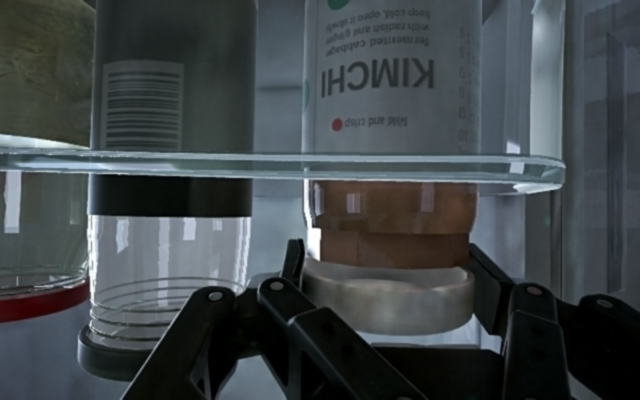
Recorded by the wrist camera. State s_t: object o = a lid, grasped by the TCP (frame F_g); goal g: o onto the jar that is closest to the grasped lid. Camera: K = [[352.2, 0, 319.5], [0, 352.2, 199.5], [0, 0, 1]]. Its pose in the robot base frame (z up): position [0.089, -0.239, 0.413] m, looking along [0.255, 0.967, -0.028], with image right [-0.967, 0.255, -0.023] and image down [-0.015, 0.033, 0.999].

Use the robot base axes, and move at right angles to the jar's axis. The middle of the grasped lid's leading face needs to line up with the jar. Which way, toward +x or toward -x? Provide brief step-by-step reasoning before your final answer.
Move to the right ≈ 0.9 mm, along [-1.00, 0.08, 0.00]
Move further from the camera ≈ -0.3 mm, along [0.08, 1.00, 0.00]
x: 0.9 × -1.0 + -0.3 × 0.08 = -0.9 mm
So: -x

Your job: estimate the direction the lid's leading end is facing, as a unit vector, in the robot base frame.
[-0.02, -0.06, -1.00]

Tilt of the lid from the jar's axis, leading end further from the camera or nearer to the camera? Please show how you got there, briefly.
Leading end at [382, 265]
10 mm back along its center line: [381, 288]
If it were straight, that would be at [381, 289]
The difference has a component of 0.3 px further from the camera
At about 0.5 px/mm, that's 0.3 / 0.5 = 0.6 mm
Its rear end leans asin(0.6 / 10) = 3° that way, so its leading end points nearer to the camera
So: nearer

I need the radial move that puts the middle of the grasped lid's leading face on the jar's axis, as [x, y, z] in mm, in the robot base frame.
[-0.9, -0.2, 0.0]

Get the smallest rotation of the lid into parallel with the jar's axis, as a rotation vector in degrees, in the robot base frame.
[3, -1, 0]

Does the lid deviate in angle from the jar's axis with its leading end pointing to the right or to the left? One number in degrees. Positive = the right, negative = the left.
1
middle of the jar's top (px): [384, 256]
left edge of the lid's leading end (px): [299, 260]
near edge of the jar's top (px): [384, 268]
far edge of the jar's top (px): [384, 248]
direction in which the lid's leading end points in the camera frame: [0.03, -1.00, -0.03]
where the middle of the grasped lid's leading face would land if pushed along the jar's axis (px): [382, 256]
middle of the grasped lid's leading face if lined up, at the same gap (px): [384, 266]
